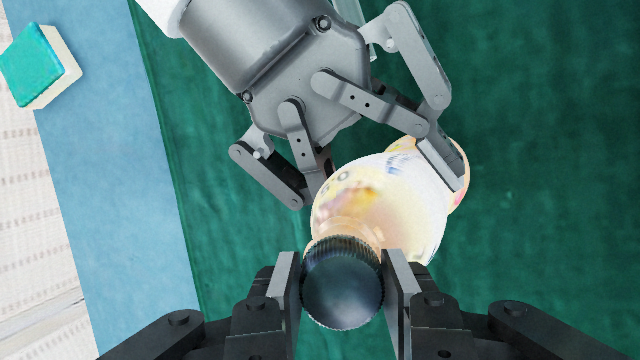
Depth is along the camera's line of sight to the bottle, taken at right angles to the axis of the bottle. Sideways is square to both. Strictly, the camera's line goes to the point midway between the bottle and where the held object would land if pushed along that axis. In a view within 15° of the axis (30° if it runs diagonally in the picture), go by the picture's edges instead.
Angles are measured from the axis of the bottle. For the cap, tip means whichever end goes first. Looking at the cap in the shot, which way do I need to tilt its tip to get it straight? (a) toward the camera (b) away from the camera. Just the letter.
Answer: a
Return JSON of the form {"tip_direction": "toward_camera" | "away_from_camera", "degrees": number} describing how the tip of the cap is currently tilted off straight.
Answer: {"tip_direction": "away_from_camera", "degrees": 17}
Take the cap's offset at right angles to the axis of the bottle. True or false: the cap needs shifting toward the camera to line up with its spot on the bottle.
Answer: False
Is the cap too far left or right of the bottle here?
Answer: right
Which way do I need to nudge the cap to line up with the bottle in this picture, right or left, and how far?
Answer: Left, 4 mm
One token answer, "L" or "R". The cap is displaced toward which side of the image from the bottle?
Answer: R
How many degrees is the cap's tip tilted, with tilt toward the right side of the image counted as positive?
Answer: -17°
